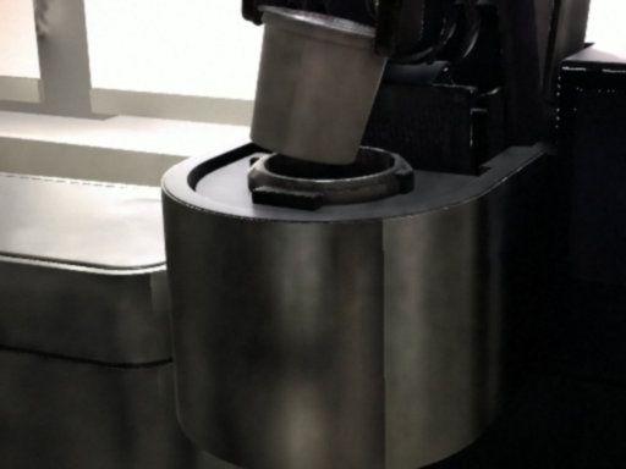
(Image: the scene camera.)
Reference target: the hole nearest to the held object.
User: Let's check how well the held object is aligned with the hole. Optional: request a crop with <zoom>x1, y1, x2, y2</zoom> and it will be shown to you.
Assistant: <zoom>120, 0, 450, 330</zoom>
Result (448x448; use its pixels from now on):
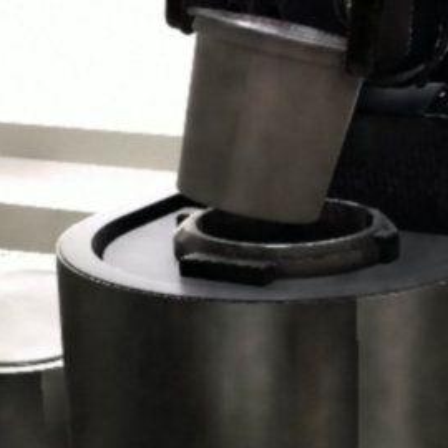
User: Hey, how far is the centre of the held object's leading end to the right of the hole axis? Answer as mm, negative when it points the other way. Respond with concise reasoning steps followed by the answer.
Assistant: Bottom at x=246, y=203, hole at x=284, y=220
Gap along the axis ≈ 5.7 mm
Pushed straight in, it lands at x=247, y=225
Its miss has a component of 37.1 px to the left
Scale that way ≈ 3.89 px/mm
Offset = 37.1 / 3.89 = 9.5 mm
So: -9.5
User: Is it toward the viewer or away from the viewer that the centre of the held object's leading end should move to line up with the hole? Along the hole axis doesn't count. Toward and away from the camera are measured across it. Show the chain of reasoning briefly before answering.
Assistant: Bottom at x=246, y=203, hole at x=284, y=220
Gap along the axis ≈ 5.7 mm
Pushed straight in, it lands at x=247, y=225
Its miss has a component of 4.2 px toward the viewer
Scale that way ≈ 0.97 px/mm
Offset = 4.2 / 0.97 = 4.3 mm
So: away
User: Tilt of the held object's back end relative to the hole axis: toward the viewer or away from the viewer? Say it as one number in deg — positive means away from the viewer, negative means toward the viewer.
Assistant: 3
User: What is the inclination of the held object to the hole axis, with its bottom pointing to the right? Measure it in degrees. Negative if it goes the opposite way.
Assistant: -14
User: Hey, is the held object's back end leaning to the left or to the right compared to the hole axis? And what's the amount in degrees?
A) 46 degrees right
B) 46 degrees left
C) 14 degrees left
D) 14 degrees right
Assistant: D
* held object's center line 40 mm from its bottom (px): x=281, y=48
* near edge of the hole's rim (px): x=286, y=243
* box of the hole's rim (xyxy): [195, 199, 373, 243]
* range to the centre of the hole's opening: 40.5 cm
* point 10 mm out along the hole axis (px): x=283, y=182
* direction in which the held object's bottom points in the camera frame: [-0.22, 0.95, 0.24]
